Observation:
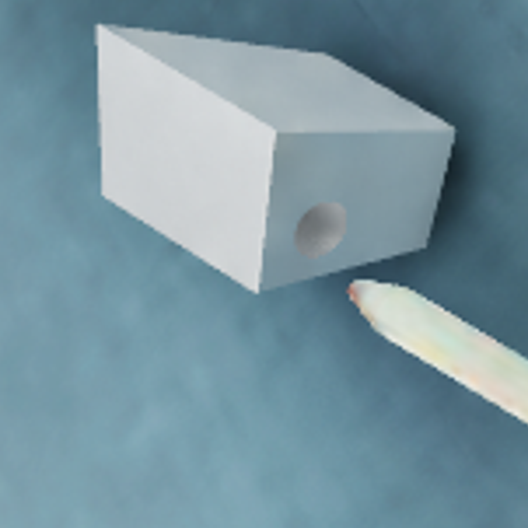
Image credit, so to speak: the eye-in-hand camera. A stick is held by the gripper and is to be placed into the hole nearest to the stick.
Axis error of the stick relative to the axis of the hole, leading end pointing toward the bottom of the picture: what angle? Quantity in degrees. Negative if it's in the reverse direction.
1
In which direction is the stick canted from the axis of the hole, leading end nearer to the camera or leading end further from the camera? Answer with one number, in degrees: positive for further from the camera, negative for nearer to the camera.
-1
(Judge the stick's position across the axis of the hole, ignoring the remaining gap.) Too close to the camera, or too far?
Too close.
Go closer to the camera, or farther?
Farther.
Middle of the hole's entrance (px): (322, 229)
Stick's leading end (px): (354, 286)
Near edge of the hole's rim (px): (302, 216)
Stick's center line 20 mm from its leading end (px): (428, 331)
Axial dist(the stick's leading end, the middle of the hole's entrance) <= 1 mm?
No
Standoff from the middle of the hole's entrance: 21 mm
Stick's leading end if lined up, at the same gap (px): (391, 272)
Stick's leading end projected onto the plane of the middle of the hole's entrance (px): (280, 241)
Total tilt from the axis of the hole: 1°
